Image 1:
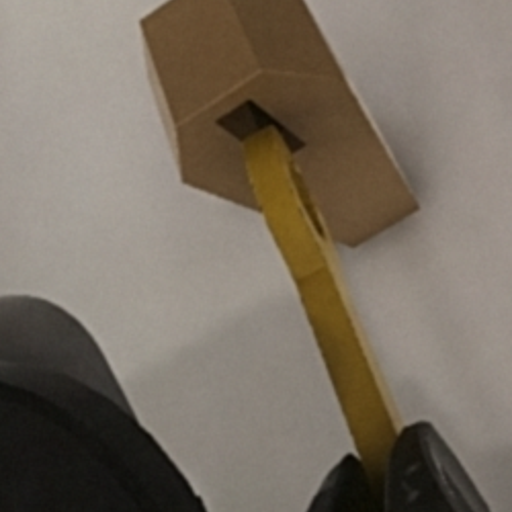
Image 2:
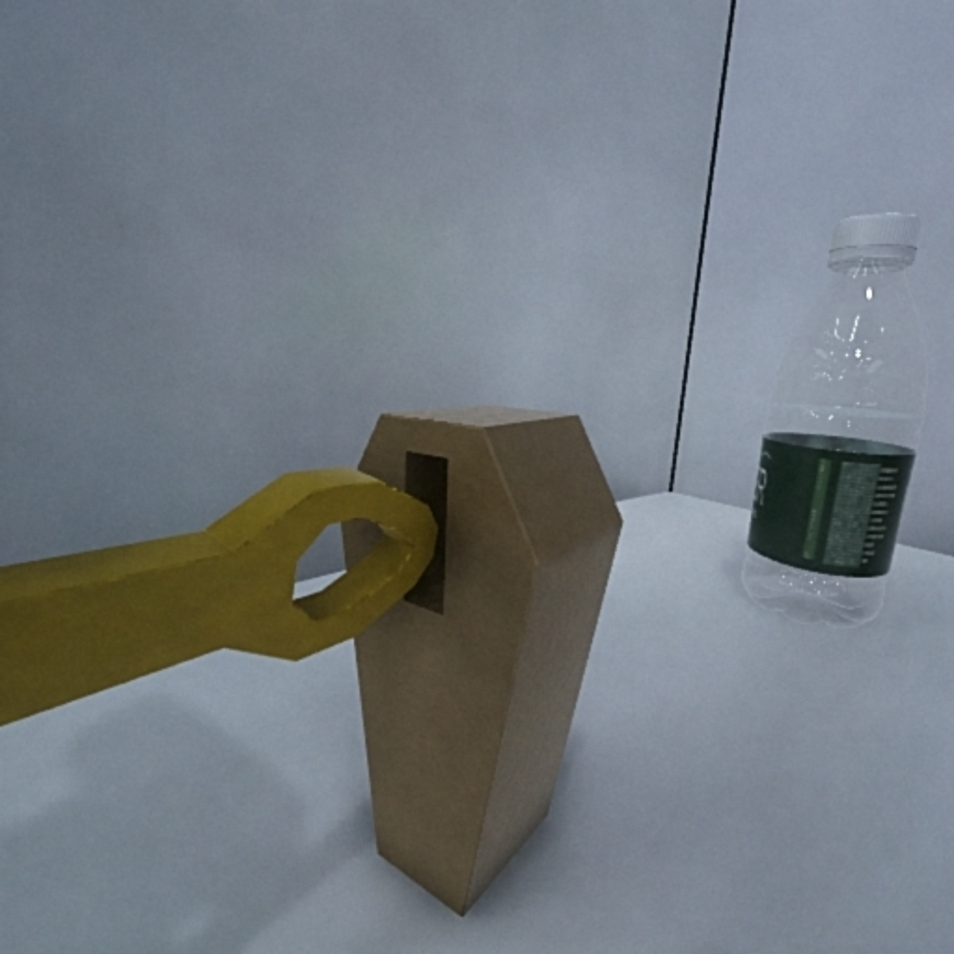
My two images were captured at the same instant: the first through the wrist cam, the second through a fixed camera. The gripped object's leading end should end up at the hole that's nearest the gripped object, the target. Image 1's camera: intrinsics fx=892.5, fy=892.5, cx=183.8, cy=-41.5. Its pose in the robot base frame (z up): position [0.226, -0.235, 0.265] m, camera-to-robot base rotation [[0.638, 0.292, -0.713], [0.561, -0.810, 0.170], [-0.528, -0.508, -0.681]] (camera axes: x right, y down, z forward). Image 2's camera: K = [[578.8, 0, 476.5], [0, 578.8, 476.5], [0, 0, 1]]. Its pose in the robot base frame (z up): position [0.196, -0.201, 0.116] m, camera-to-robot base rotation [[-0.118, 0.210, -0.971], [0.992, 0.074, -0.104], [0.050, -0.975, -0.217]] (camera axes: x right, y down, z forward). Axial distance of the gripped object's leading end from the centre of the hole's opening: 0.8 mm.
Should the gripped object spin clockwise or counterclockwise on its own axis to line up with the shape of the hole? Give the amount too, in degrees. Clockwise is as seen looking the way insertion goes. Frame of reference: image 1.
Counterclockwise, 8.6 deg
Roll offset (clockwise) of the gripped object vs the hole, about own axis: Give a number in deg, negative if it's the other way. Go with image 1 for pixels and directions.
8.6
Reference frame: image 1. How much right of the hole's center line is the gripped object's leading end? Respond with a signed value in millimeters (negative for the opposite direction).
-0.2
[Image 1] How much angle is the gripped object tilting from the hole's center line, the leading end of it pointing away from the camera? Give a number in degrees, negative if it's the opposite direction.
2.5
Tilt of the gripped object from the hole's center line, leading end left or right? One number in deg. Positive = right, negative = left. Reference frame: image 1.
1.0
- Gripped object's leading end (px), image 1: [262, 137]
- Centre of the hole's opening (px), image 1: [262, 133]
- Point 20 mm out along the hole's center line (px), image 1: [291, 202]
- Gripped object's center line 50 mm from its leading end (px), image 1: [337, 325]
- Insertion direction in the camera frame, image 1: [-0.27, -0.66, 0.70]
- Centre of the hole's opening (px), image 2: [424, 533]
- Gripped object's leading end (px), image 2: [420, 534]
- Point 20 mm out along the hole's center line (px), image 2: [342, 560]
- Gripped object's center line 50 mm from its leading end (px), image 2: [141, 608]
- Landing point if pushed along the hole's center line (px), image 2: [423, 533]
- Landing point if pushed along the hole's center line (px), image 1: [261, 134]
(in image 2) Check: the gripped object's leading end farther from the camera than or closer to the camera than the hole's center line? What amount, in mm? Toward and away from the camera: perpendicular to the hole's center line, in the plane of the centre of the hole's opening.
Farther, 0.3 mm
